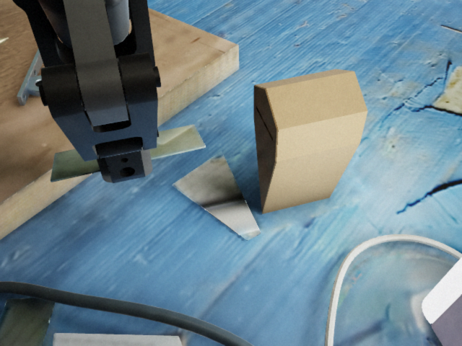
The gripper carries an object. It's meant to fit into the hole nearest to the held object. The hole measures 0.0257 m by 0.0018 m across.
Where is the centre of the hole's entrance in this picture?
(264, 122)

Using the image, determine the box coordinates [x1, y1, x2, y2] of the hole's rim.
[256, 105, 272, 141]

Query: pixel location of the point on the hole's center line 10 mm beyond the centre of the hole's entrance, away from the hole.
(244, 126)

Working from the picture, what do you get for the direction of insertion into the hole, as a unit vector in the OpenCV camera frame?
[0.96, -0.22, 0.16]

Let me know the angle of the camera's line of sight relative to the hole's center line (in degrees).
76

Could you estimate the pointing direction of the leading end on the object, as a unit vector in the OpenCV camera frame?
[0.96, -0.22, 0.16]

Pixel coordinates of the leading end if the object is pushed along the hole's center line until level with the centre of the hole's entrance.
(262, 122)

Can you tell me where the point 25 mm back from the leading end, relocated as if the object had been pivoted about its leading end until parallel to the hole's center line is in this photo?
(149, 145)

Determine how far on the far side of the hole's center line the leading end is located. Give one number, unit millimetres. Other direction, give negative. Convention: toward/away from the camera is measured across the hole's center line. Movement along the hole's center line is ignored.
3.6

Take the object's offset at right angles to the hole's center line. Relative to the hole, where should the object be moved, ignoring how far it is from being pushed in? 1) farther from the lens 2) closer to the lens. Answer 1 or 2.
2

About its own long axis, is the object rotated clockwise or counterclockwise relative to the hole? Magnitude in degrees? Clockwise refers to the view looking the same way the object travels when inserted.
14° counterclockwise

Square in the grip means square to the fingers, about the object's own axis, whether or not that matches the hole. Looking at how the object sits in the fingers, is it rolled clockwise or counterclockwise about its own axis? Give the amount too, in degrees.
21° counterclockwise

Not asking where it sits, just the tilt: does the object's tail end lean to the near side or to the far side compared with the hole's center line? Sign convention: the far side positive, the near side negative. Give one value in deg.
0

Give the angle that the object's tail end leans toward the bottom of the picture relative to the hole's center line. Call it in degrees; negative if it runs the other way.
0
